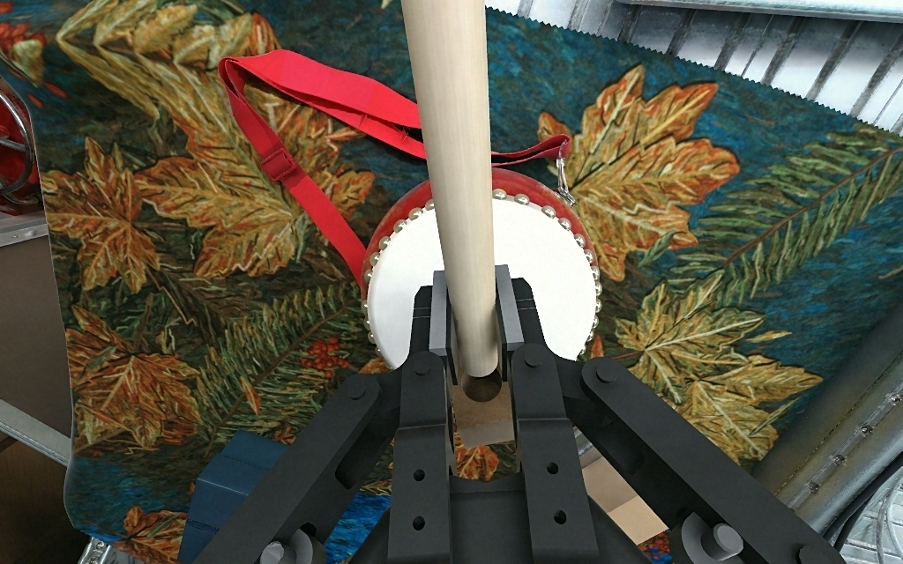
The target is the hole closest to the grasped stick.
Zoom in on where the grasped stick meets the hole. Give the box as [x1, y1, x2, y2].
[380, 250, 580, 450]
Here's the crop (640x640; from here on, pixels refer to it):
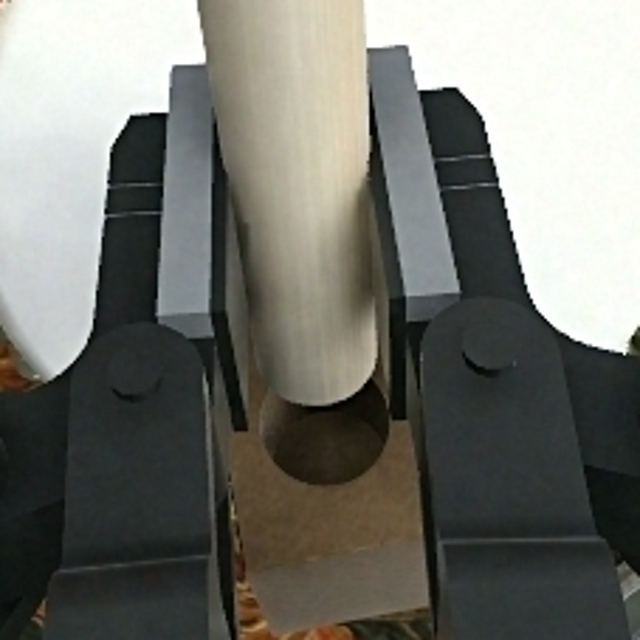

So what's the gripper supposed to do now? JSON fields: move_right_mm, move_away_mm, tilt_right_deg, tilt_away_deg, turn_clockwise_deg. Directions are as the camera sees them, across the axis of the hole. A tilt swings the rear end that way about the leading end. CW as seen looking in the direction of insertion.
{"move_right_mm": -0.2, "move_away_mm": 0.8, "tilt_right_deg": -2, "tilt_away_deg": -14, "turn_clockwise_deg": 0}

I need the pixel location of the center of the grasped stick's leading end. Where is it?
(316, 360)

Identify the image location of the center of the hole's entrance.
(324, 420)

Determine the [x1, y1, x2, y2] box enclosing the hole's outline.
[259, 359, 389, 485]

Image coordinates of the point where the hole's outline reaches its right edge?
(388, 411)

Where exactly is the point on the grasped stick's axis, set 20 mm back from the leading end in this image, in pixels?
(306, 253)

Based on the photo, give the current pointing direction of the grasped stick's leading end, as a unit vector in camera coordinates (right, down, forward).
[0.11, 0.75, 0.65]

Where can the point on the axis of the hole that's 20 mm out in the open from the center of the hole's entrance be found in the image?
(316, 367)

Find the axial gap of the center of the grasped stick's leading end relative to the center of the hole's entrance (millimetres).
25

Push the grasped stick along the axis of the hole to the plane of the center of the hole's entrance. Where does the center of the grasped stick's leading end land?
(326, 426)

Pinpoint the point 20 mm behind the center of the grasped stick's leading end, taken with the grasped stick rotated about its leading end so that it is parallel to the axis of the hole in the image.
(306, 291)

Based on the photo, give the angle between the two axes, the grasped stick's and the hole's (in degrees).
15
